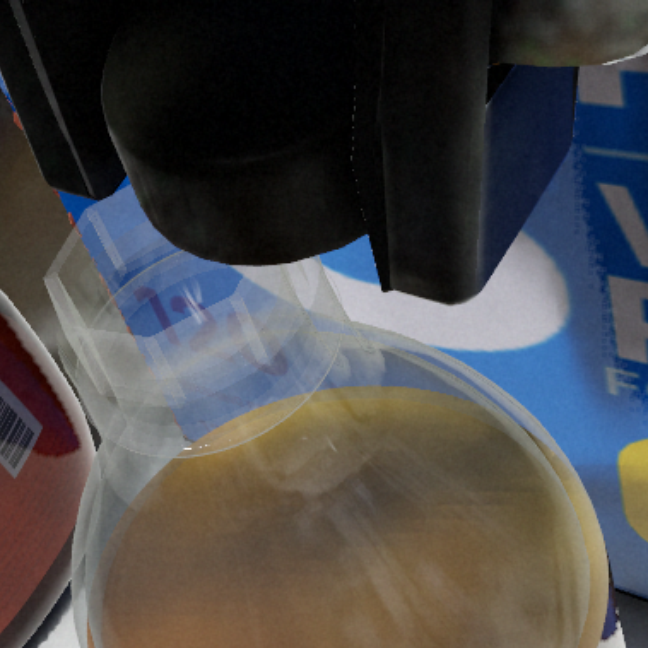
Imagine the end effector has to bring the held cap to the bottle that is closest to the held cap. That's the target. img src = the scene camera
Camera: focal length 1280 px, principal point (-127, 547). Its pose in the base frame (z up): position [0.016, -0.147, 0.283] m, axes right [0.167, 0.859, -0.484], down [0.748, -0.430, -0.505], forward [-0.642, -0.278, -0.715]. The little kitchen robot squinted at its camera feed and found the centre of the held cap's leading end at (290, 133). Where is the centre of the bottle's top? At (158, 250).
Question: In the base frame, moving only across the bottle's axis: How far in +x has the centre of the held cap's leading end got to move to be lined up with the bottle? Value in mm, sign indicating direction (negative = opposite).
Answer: 1
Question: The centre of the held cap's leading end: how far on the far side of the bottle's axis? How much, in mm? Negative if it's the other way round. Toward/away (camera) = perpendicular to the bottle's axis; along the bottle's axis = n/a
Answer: 3
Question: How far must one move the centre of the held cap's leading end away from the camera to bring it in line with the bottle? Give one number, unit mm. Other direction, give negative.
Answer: -3
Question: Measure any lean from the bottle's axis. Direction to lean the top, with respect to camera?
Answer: Away from the camera.
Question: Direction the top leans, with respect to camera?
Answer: Toward the camera.
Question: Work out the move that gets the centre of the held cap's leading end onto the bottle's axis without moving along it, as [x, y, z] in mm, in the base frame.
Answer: [1.4, -15.4, 0.0]
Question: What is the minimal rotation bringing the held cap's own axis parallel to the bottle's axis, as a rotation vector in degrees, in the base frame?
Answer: [0, -7, 0]
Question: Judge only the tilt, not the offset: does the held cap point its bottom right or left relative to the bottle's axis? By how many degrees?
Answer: Left, 1 degree
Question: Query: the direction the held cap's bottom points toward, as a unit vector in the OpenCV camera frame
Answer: [0.46, 0.40, 0.79]
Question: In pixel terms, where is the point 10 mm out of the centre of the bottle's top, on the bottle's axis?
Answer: (123, 178)
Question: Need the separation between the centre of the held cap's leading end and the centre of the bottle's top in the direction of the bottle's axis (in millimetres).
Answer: 4 mm
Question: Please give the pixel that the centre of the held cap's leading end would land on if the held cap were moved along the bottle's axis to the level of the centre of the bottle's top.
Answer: (300, 163)
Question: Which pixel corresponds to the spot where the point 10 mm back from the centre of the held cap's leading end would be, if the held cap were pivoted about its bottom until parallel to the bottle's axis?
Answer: (262, 50)
